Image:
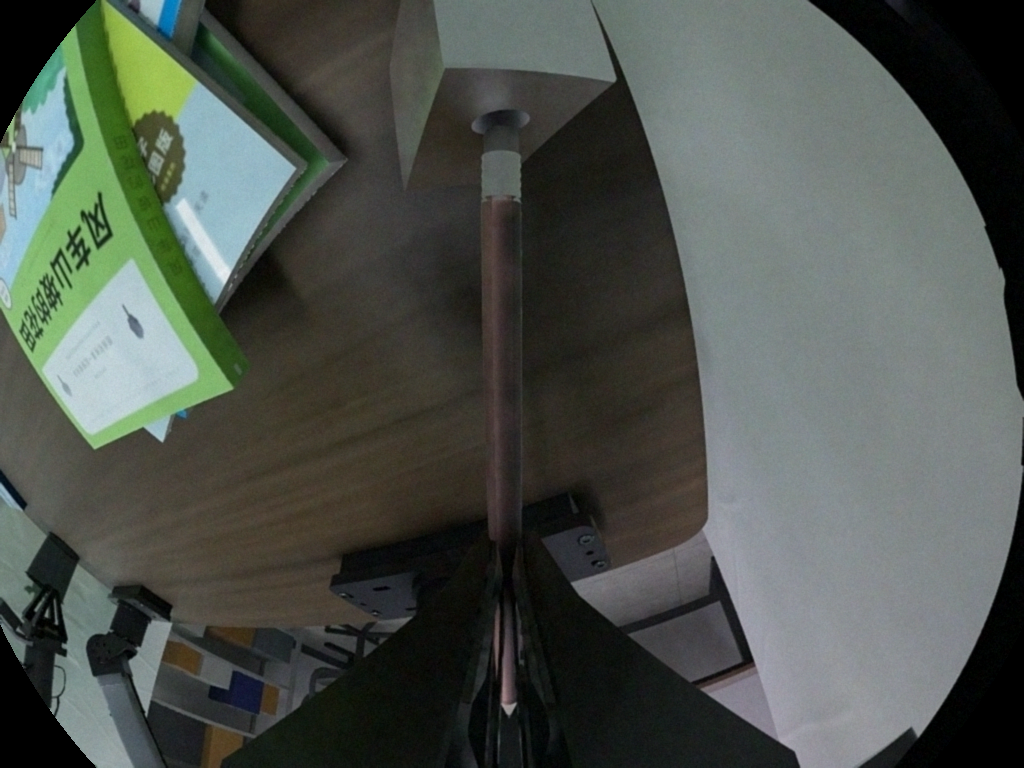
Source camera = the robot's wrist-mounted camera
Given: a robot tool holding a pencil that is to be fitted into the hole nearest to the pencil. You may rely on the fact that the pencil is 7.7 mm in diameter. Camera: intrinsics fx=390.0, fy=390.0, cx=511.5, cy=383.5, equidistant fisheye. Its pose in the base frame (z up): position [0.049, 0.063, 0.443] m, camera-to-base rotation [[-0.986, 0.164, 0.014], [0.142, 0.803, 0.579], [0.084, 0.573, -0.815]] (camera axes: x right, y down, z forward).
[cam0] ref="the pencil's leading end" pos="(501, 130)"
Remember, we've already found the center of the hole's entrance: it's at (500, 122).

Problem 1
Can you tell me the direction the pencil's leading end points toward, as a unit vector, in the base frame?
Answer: [-0.16, -0.92, -0.36]
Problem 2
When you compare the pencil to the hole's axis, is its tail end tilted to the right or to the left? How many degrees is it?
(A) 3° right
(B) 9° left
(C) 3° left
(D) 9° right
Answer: B
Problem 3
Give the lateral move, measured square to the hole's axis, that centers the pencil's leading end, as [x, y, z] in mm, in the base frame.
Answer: [0.0, -0.8, 2.0]
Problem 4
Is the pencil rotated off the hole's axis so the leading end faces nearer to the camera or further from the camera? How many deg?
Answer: 1° nearer
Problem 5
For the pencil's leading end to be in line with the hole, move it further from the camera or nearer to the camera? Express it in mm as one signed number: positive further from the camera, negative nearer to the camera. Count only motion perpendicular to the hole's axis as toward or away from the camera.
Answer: -2
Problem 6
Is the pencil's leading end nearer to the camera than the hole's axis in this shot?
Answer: no
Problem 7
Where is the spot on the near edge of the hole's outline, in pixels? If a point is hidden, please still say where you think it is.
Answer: (498, 110)
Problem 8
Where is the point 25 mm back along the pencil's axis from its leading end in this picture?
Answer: (501, 248)
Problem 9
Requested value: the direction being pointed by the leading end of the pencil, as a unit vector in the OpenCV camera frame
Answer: [-0.01, -0.97, -0.24]
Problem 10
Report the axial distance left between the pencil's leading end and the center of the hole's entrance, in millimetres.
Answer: 1
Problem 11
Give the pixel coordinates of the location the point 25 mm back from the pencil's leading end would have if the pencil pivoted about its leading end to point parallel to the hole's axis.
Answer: (521, 246)
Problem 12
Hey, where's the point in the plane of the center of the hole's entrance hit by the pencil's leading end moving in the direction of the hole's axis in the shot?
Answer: (500, 127)
